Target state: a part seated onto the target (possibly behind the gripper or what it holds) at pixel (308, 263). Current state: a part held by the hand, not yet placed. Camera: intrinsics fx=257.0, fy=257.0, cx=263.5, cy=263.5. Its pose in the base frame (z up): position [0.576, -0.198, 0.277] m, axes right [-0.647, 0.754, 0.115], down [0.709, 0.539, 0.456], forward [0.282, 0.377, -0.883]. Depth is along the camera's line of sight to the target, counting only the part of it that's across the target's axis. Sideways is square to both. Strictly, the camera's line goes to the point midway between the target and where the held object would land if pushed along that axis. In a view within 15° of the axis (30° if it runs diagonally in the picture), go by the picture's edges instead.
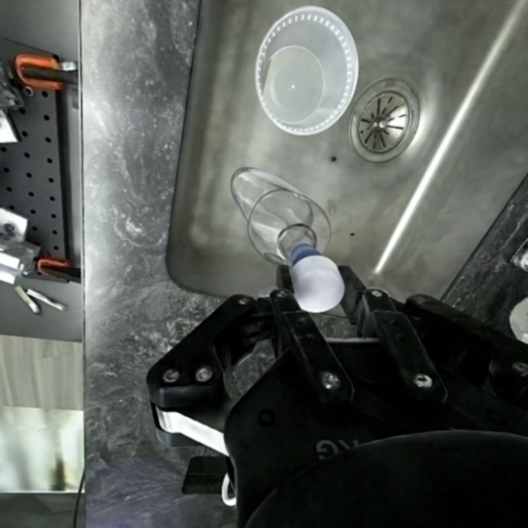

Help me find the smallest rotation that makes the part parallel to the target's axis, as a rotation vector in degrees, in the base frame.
[-4, -6, 0]
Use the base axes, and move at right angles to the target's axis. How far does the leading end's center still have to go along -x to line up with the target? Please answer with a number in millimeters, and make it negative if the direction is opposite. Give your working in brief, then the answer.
Move right ≈ 1.3 mm, along [-0.95, 0.32, 0.00]
Move to the far side ≈ -8.0 mm, along [0.32, 0.95, 0.00]
x: 1.3 × -0.95 + -8.0 × 0.32 = -3.8 mm
So: +3.8
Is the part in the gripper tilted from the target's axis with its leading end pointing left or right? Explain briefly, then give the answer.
Leading end at x=313, y=277
10 mm back along its center line: x=316, y=285
If it were straight, that would be at x=318, y=285
The difference has a component of 1.8 px left
At about 1.64 px/mm, that's 1.8 / 1.64 = 1.1 mm
Its tail end leans asin(1.1 / 10) = 6° that way, so its leading end points right
So: right
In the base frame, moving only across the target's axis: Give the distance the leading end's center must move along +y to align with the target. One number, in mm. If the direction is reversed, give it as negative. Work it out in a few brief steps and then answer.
Move right ≈ 1.3 mm, along [-0.95, 0.32, 0.00]
Move to the far side ≈ -8.0 mm, along [0.32, 0.95, 0.00]
y: 1.3 × 0.32 + -8.0 × 0.95 = -7.2 mm
So: -7.2
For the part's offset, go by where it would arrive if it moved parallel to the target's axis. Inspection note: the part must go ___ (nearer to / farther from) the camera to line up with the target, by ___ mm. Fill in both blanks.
Nearer to, 8.0 mm
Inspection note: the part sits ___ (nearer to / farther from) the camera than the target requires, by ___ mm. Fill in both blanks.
Farther from, 8.0 mm
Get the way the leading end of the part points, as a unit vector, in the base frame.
[-0.10, 0.07, -0.99]
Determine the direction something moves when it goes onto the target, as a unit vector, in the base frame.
[0.00, 0.00, -1.00]
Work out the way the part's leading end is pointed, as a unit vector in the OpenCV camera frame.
[0.00, -0.49, 0.87]
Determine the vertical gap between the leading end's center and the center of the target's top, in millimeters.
4.9 mm
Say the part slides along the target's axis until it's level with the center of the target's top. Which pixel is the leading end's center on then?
x=311, y=273
